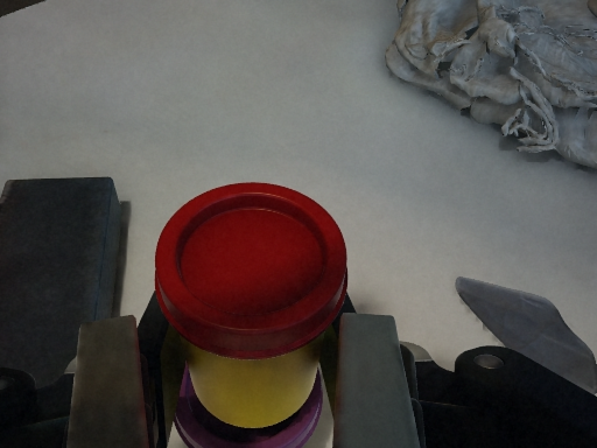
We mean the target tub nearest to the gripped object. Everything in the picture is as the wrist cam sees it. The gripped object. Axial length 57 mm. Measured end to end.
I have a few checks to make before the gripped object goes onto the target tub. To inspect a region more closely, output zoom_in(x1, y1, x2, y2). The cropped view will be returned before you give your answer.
zoom_in(90, 88, 450, 448)
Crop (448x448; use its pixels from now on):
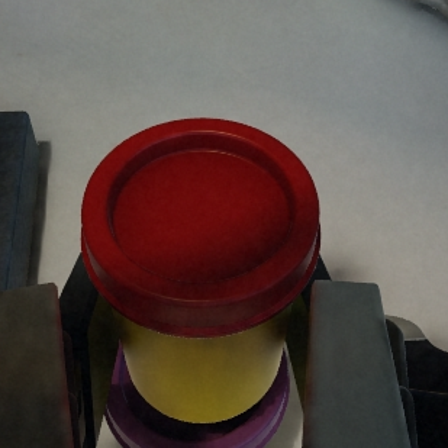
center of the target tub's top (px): (195, 365)
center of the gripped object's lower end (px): (204, 349)
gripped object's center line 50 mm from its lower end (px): (202, 223)
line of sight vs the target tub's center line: 27°
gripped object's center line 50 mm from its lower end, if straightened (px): (201, 219)
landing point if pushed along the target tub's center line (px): (205, 377)
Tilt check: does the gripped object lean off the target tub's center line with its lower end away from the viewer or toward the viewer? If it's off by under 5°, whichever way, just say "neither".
neither
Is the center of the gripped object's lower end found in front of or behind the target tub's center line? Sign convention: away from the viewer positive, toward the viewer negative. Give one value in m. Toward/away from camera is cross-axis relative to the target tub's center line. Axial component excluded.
-0.0033
